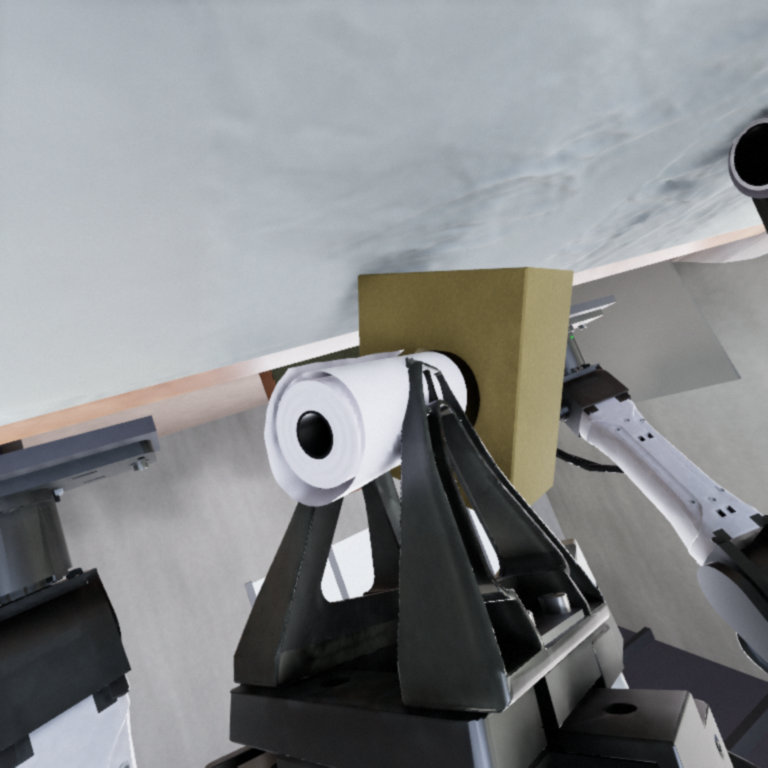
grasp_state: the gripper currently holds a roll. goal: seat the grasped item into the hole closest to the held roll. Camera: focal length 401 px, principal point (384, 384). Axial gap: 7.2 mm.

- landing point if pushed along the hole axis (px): (432, 395)
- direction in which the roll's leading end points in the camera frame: [0.55, -0.14, 0.82]
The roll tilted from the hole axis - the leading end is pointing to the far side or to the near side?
far side
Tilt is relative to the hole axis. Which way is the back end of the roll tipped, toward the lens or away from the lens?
Toward the lens
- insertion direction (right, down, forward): [0.68, -0.17, 0.71]
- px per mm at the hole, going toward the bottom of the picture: 2.7
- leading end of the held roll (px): (420, 399)
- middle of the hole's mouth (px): (434, 401)
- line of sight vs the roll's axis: 31°
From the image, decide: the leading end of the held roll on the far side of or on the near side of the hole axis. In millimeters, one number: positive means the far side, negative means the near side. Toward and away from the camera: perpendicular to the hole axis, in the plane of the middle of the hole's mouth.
0.3
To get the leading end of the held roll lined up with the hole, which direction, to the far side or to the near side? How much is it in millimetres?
near side, 0.3 mm
